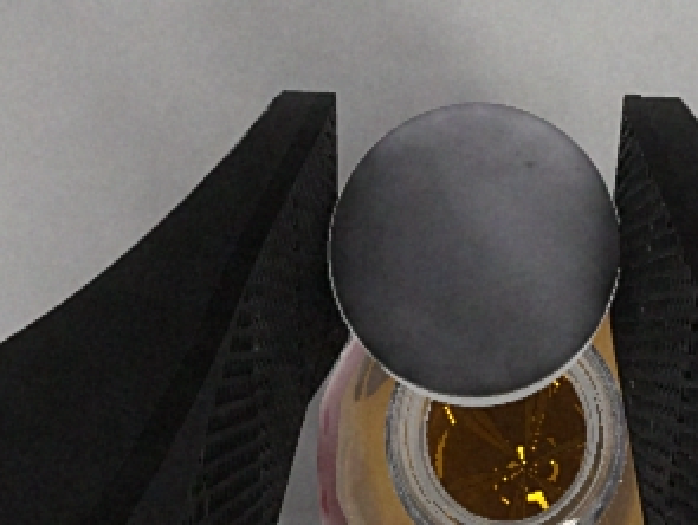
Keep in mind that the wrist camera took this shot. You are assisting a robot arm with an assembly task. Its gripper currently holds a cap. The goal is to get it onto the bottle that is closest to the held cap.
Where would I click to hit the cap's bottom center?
(477, 262)
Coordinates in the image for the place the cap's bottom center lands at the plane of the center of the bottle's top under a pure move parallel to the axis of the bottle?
(481, 276)
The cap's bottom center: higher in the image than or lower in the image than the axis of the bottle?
higher
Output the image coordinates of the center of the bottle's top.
(503, 420)
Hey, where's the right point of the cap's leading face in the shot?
(612, 262)
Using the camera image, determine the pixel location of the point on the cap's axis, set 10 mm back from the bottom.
(475, 243)
